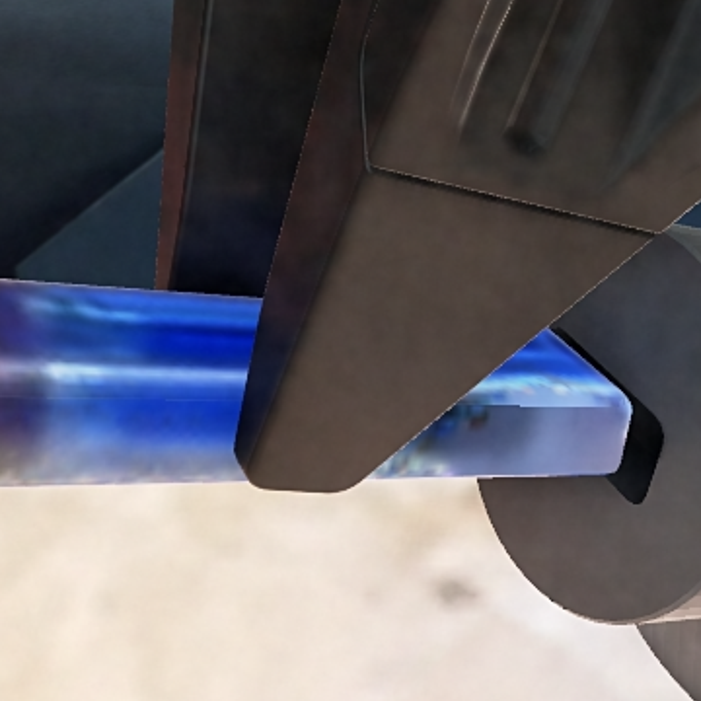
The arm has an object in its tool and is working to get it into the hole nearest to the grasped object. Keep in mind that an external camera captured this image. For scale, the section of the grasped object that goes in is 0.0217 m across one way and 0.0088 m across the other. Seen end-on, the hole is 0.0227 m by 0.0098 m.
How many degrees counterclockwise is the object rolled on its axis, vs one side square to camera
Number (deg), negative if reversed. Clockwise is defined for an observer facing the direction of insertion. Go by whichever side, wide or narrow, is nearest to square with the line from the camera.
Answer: -29

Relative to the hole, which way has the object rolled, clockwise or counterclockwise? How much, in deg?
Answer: 4 deg counterclockwise

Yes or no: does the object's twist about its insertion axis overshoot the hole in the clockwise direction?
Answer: No

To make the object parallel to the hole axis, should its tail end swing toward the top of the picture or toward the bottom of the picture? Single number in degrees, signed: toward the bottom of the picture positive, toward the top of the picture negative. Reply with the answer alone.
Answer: -1

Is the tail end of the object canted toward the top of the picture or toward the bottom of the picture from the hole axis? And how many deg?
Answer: 1 deg down

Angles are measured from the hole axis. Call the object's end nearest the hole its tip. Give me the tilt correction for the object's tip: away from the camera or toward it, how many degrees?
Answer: Away from the camera, 5°

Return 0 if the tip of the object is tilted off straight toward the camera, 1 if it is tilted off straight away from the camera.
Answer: 0
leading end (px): (579, 391)
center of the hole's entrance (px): (593, 410)
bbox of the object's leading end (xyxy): [527, 322, 639, 469]
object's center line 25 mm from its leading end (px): (390, 386)
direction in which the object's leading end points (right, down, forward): [0.85, 0.13, 0.51]
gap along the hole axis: 2 mm
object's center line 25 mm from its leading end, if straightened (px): (401, 380)
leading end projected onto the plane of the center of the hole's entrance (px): (592, 392)
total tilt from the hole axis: 5 deg
